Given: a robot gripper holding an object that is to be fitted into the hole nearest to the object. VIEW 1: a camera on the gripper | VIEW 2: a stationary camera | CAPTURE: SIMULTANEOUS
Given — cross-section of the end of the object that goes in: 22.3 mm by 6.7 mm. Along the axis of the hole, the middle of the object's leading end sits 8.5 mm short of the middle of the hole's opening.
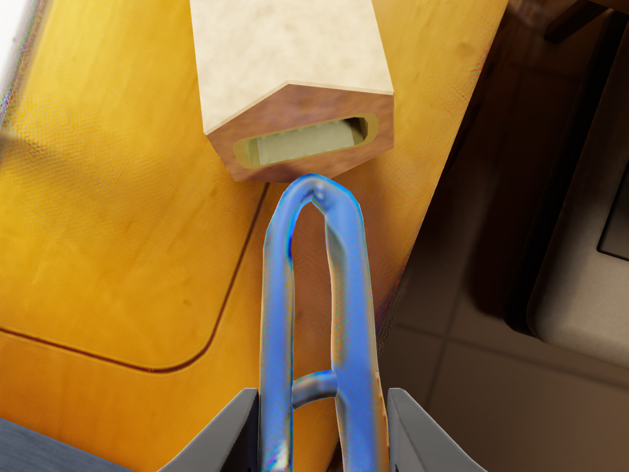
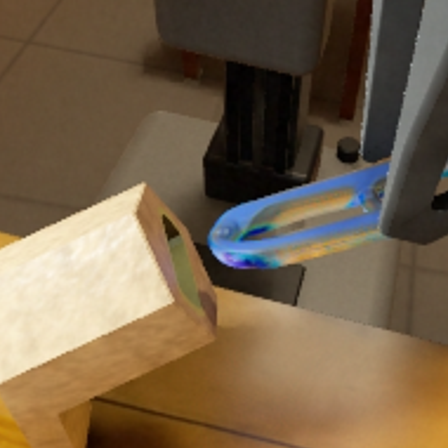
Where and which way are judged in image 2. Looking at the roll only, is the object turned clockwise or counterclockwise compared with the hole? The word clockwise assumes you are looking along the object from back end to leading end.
Clockwise
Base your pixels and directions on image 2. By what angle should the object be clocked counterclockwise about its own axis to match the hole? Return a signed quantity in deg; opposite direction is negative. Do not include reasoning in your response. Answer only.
8
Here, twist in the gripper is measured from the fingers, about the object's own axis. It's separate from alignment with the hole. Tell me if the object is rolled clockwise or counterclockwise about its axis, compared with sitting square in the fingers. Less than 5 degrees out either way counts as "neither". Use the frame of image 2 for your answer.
neither
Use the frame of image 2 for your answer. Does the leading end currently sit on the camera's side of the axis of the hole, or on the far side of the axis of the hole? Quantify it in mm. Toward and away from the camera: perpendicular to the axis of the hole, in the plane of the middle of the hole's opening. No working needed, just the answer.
0 mm
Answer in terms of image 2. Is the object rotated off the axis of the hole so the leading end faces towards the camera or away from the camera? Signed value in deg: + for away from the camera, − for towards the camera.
2
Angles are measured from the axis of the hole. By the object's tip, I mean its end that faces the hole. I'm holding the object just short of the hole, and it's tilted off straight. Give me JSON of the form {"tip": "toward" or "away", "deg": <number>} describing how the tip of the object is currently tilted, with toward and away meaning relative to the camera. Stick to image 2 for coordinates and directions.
{"tip": "away", "deg": 2}
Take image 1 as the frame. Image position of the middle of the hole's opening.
(306, 142)
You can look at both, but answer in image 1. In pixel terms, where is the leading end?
(312, 176)
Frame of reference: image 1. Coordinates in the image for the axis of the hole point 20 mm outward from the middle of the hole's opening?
(321, 225)
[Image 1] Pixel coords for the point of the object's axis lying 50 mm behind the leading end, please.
(318, 418)
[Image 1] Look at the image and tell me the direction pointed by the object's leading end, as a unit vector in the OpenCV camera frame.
[-0.02, -0.97, 0.25]
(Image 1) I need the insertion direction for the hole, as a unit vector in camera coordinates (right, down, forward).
[-0.16, -0.92, 0.35]
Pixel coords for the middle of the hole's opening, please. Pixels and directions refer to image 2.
(180, 260)
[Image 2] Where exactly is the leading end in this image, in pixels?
(210, 246)
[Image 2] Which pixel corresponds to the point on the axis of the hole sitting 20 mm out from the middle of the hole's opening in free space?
(250, 228)
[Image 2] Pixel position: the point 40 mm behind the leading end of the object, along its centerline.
(357, 207)
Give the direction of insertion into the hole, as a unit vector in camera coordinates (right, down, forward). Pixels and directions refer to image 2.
[-0.91, 0.42, -0.02]
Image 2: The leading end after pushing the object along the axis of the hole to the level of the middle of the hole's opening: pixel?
(181, 260)
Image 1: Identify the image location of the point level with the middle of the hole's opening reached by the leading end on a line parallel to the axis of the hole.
(306, 142)
